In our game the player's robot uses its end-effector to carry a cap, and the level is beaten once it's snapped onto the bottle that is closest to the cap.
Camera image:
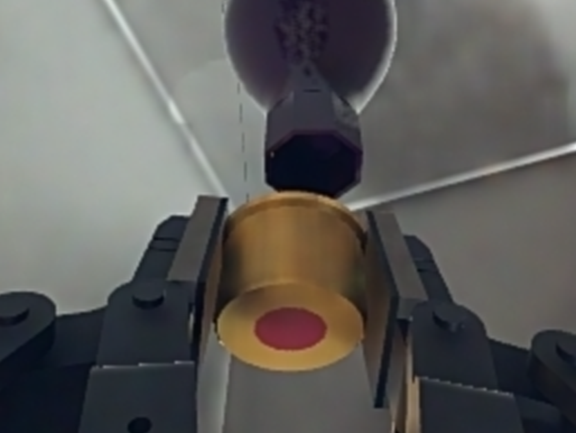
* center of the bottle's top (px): [313, 167]
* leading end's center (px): [293, 245]
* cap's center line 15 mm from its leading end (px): [291, 306]
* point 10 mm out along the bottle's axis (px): [314, 196]
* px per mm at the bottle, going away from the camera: 3.0
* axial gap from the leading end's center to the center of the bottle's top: 22.3 mm
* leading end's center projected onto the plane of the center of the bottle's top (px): [294, 175]
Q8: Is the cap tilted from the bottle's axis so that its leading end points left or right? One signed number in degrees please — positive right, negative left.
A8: 1
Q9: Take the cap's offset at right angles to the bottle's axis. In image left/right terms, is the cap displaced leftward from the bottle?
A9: Yes
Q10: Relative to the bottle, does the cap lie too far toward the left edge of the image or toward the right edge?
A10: It lies too far toward the left edge.
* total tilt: 2°
